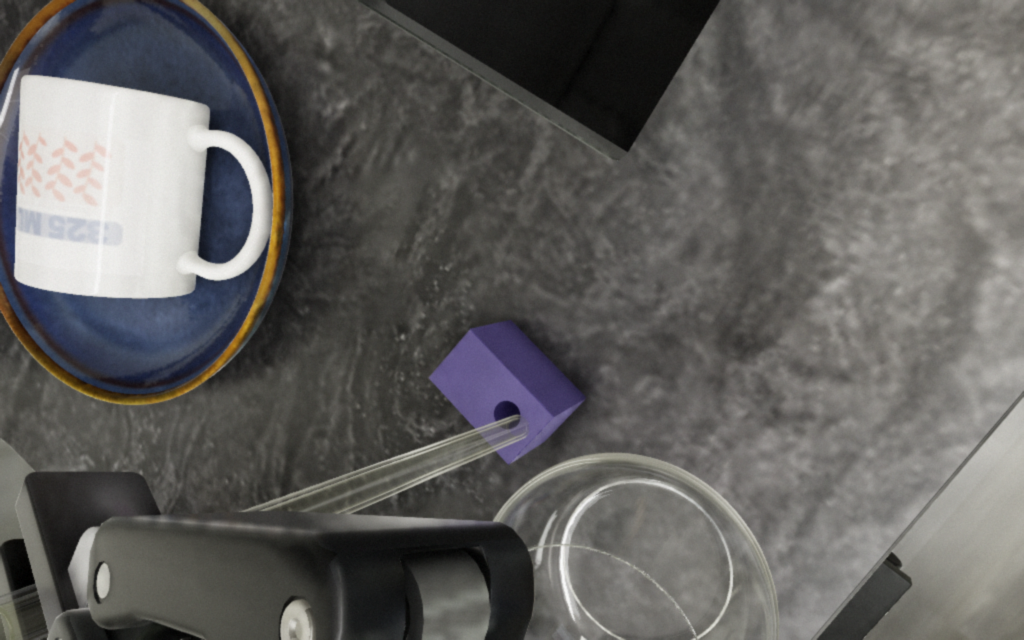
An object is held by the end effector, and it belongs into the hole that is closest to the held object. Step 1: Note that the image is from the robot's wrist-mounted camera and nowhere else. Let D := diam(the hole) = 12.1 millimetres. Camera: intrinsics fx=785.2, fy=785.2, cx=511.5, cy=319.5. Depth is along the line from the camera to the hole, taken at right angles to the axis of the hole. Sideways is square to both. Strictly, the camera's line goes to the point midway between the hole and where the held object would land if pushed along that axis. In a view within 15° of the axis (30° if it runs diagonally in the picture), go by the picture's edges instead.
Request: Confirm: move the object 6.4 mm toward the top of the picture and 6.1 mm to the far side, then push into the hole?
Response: Not yet. Swing the object's tail end 3° toward the bottom of the picture, pivoting on its leading end. Then make that move, and push it straight in.
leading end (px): [517, 427]
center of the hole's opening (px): [507, 415]
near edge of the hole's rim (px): [518, 408]
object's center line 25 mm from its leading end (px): [491, 437]
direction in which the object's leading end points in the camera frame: [0.40, -0.03, 0.92]
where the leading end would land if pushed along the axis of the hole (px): [525, 422]
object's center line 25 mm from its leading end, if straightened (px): [492, 441]
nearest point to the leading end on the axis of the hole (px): [498, 419]
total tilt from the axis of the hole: 3°
